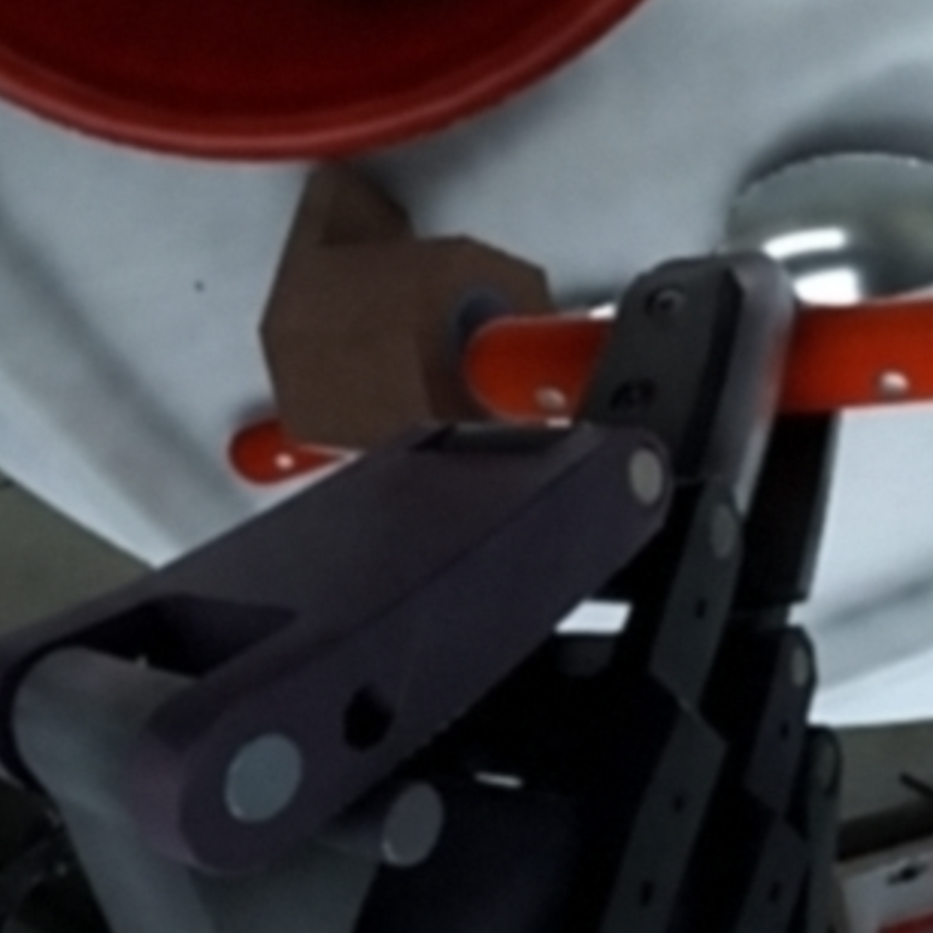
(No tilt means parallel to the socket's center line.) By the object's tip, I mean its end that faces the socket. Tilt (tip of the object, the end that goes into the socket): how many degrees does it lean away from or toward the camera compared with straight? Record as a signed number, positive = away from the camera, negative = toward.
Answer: -4.3°
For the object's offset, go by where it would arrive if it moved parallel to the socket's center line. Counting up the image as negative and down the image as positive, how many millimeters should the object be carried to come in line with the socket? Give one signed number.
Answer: -2 mm
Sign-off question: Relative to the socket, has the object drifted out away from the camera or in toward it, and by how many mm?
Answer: In toward the camera, 9 mm
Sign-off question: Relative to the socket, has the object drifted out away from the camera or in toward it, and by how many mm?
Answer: In toward the camera, 9 mm
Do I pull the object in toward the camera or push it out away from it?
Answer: Push it out away from the camera, 9 mm.
